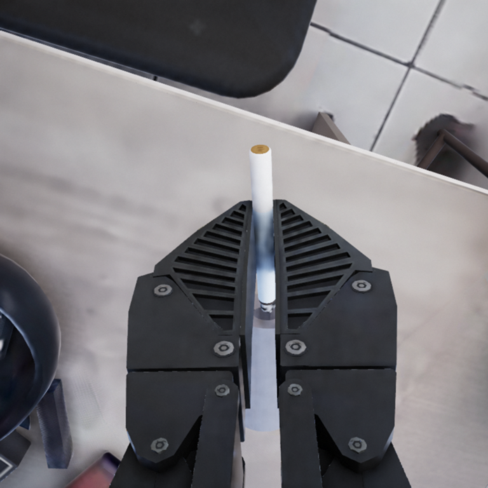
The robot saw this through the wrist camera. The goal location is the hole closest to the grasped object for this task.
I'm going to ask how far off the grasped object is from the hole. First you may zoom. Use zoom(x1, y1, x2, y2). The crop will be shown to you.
zoom(210, 220, 330, 340)
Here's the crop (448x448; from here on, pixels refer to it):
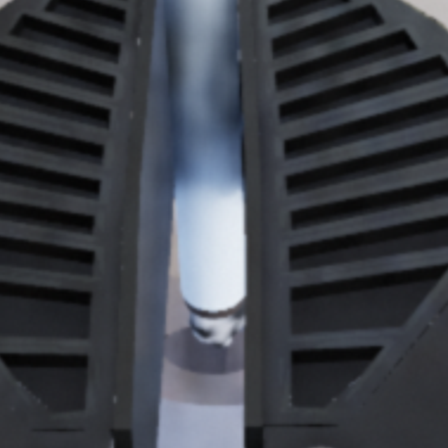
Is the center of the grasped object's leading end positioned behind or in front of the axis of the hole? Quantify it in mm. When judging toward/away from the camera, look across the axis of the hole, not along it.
in front, 2.0 mm
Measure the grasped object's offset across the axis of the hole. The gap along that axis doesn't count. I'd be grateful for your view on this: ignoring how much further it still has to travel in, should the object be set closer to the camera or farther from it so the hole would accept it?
farther
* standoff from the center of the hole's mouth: 2.5 mm
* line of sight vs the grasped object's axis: 42.8°
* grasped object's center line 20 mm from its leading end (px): (209, 194)
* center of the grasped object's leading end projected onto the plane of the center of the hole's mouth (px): (215, 357)
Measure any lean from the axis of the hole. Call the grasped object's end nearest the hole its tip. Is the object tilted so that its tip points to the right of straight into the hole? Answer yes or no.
yes
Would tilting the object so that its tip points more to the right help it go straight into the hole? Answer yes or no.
no
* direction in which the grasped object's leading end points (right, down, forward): [0.06, 0.77, 0.64]
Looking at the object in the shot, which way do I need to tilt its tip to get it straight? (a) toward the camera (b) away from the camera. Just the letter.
a
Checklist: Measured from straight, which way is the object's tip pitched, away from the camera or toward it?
The tip is pitched 18.3° away from the camera.
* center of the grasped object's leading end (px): (216, 336)
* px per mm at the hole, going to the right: 9.6
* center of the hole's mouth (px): (211, 347)
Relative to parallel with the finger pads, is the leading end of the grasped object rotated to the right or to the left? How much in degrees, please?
0.0°
